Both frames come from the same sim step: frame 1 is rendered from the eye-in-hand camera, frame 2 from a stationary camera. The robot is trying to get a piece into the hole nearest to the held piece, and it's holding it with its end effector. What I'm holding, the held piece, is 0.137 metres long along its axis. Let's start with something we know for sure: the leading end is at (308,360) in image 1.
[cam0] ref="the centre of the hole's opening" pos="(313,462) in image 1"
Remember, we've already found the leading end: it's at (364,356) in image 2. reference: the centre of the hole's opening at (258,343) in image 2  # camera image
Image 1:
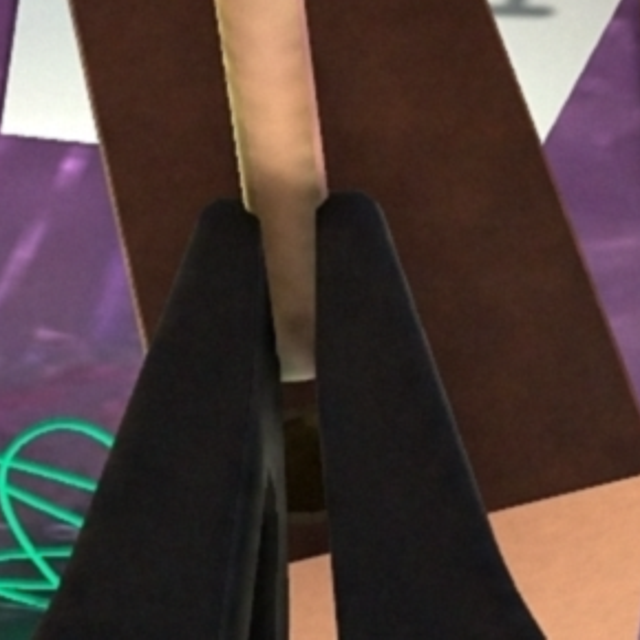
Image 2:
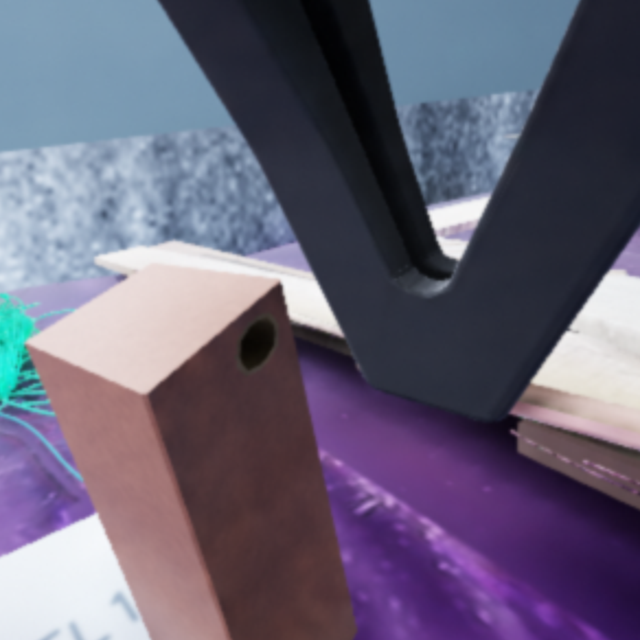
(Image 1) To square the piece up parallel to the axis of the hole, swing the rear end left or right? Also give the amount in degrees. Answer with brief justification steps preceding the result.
Leading end at (308,360)
30 mm back along its center line: (266,53)
If it were straight, that would be at (283,75)
The difference has a component of 14.9 px left
At about 18.94 px/mm, that's 14.9 / 18.94 = 0.8 mm
Its rear end leans asin(0.8 / 30) = 2° that way, so its leading end points right
Final answer: Right, 2°

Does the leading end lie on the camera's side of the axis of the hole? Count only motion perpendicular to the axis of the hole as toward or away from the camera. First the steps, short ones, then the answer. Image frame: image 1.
Image 1: leading end at (308,360), hole at (313,462)
Image 2: leading end at (364,356), hole at (258,343)
Let g be the gap along the axis, d the offset away from image 1's camera, and s the offset to the right in image 1
s ≈ 0.3 mm
In image 1 it looks 6.2 mm out along the axis: 0.45 g + 0.89 d = 6.2
In image 2 it looks 14.0 mm out along the axis: 0.82 g + 0.3 d - 0.48 s = 14.0
Solving: g = 18.0 mm, d = -2.2 mm
Final answer: Yes

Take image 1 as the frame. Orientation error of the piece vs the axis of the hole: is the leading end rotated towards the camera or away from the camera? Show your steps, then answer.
If it were straight, the piece would be seen about 30° from end-on
It's seen about 33° from end-on
Its rear end leans 33 - 30 = 3° away from the camera, so its leading end points towards the camera
Final answer: Towards
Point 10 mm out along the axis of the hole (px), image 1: (306,392)
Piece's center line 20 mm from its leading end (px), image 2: (554,406)
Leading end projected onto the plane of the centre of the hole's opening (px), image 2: (255,331)
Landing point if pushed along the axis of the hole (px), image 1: (319,490)
